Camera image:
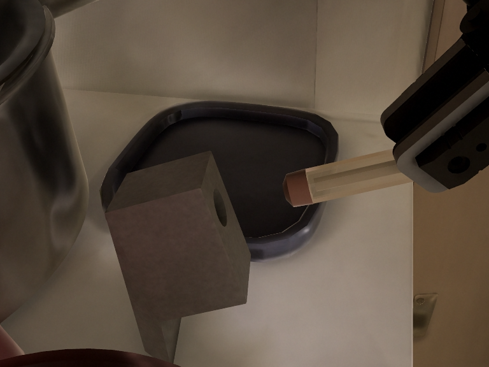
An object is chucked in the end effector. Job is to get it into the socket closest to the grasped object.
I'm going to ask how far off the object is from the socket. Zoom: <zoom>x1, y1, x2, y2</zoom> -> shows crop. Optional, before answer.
<zoom>180, 67, 480, 367</zoom>
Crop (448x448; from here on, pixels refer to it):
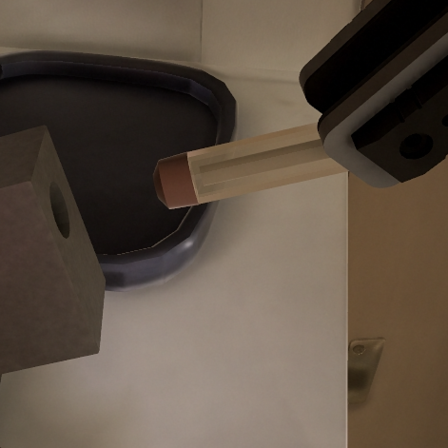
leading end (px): (155, 186)
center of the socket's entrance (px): (59, 209)
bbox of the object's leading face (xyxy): [150, 164, 161, 207]
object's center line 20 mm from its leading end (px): (239, 167)
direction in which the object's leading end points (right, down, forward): [-0.96, 0.22, 0.17]
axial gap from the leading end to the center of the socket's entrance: 25.0 mm
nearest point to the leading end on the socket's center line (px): (157, 185)
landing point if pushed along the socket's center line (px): (56, 211)
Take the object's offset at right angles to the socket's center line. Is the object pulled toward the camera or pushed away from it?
pulled
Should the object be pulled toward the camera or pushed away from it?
pushed
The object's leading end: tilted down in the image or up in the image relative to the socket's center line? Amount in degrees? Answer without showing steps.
2° up
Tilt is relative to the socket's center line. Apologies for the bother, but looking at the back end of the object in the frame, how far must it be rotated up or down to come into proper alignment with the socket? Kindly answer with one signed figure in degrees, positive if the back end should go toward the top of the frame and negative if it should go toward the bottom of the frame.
+2°
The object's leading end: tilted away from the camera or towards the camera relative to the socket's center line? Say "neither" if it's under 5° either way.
neither
